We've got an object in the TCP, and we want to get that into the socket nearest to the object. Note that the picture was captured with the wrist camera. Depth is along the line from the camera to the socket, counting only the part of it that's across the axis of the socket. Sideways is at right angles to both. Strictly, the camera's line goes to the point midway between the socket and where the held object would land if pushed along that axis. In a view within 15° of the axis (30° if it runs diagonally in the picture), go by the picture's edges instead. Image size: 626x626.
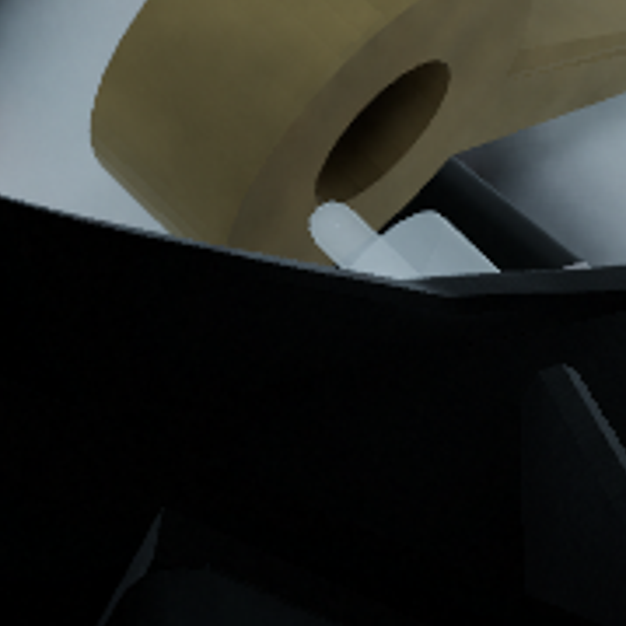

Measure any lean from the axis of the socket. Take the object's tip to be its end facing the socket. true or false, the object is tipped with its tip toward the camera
false

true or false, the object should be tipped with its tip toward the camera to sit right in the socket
true
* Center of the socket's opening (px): [383, 133]
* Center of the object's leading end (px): [317, 210]
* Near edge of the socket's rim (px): [361, 110]
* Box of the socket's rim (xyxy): [315, 60, 449, 206]
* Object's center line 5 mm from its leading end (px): [360, 251]
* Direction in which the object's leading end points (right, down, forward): [-0.68, -0.58, 0.45]
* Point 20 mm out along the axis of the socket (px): [567, 302]
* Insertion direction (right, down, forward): [-0.70, -0.60, 0.39]

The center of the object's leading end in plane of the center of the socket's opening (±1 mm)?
Yes
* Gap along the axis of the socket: 0.4 mm
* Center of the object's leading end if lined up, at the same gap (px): [387, 136]
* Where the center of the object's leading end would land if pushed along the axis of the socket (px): [314, 207]
